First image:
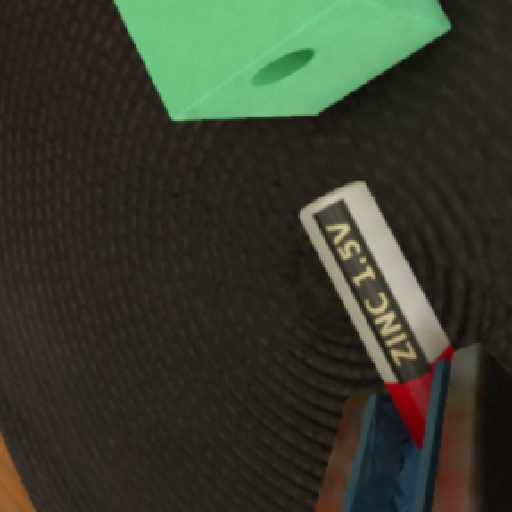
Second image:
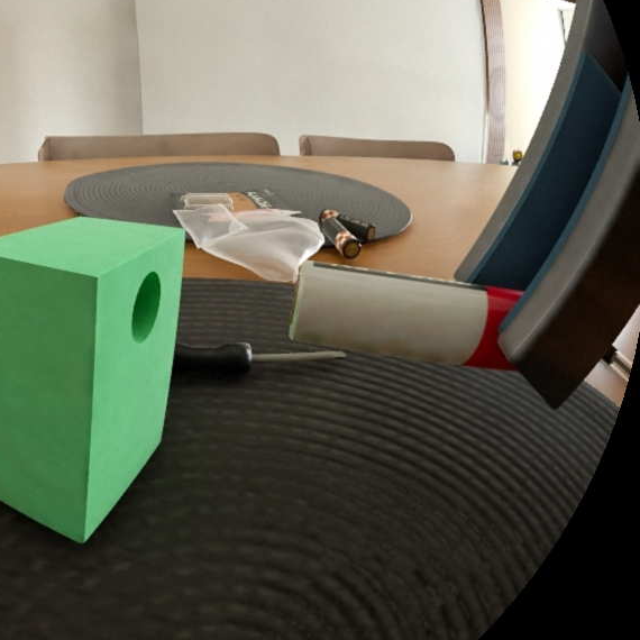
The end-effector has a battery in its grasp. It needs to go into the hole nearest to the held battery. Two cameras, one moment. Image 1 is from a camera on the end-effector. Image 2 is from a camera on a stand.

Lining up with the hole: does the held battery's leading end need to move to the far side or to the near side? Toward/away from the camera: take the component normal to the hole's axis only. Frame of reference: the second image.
Far side
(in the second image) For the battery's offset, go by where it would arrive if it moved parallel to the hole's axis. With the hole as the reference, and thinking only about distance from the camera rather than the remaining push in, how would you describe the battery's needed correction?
Further from the camera
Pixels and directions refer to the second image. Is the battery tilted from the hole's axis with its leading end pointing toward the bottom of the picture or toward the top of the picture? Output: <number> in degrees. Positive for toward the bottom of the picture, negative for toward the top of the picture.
0
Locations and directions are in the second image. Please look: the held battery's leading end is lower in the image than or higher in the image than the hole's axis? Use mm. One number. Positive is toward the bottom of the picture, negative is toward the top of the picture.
-6.4
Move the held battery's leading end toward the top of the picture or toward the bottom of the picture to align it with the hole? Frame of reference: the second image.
Down
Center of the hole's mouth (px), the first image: (282, 68)
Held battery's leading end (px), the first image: (329, 194)
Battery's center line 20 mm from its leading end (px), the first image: (378, 289)
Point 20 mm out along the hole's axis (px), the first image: (327, 154)
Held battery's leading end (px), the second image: (293, 299)
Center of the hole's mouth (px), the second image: (147, 307)
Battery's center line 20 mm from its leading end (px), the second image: (398, 315)
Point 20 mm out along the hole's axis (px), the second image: (245, 327)
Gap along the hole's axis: 28.1 mm
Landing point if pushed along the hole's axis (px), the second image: (149, 275)
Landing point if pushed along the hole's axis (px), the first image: (264, 67)
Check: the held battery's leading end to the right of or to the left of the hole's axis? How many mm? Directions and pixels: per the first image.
3.2 mm left
